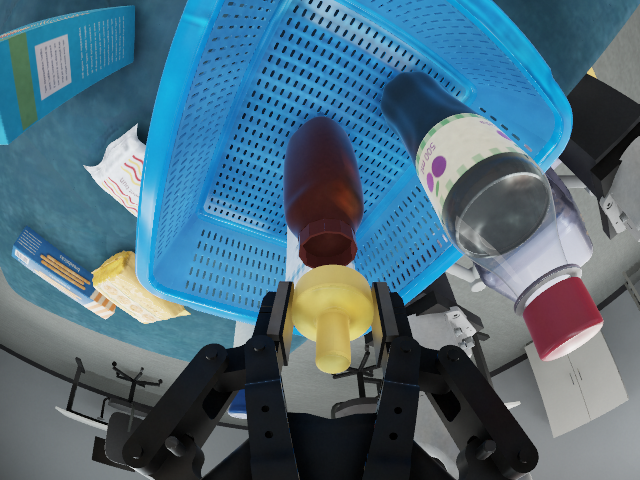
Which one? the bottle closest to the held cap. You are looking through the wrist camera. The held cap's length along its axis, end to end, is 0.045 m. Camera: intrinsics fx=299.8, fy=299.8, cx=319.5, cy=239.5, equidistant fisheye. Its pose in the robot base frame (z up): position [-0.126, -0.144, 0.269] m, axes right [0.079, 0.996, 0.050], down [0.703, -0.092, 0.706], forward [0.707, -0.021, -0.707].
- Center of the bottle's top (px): (328,252)
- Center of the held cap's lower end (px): (332,296)
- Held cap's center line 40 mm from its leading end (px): (333,356)
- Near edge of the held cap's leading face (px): (330,264)
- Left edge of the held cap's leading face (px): (294,298)
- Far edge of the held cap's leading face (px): (334,323)
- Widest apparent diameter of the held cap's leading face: 77 px
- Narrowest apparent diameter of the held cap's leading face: 59 px
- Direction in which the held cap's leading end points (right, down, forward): [0.02, -0.49, 0.87]
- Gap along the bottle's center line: 29.6 mm
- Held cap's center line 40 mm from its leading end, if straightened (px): (338,368)
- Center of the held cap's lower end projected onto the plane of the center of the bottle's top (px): (328,254)
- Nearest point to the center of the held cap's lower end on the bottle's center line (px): (332,294)
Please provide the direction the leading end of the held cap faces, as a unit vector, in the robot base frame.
[0.28, 0.05, -0.96]
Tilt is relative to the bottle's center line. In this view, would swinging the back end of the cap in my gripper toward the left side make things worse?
Yes
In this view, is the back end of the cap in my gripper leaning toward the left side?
Yes
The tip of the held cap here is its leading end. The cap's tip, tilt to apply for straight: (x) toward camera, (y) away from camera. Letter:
x
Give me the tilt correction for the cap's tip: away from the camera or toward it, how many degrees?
Toward the camera, 16°
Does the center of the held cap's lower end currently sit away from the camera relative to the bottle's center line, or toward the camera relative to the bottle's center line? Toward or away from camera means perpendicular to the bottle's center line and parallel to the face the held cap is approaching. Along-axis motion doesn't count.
Away
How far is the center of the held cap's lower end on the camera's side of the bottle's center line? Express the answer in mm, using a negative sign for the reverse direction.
-1.7
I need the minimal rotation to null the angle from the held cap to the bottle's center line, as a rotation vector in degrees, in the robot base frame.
[-3, 16, 0]
